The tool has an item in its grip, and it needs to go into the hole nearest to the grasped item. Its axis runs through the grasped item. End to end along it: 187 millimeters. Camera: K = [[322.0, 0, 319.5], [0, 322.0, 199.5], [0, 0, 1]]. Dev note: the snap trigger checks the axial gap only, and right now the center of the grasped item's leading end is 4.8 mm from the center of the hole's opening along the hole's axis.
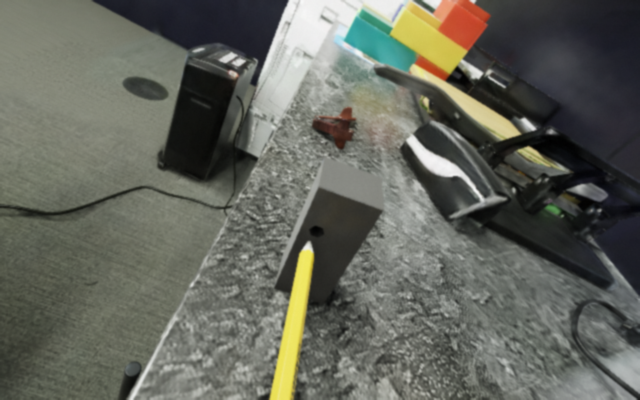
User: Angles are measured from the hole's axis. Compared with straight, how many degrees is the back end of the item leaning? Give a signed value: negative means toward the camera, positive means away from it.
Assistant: -5°

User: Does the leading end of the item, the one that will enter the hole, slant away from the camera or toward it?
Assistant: away

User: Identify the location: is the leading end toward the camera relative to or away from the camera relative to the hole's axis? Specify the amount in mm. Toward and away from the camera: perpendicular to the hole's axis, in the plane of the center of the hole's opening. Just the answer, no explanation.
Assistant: 3.7 mm away

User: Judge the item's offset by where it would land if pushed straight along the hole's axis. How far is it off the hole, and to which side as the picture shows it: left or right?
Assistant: 2.9 mm to the left

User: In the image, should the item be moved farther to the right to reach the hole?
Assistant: Yes

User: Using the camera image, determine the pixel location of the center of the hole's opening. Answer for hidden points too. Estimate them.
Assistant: (316, 231)

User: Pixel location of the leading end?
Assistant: (309, 241)

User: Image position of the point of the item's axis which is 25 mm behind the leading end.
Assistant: (303, 275)

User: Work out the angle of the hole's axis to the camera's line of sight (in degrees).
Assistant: 43

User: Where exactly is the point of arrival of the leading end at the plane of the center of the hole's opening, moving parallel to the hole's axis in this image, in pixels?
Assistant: (310, 235)

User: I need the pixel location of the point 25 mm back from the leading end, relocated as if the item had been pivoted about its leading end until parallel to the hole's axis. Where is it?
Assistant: (302, 278)
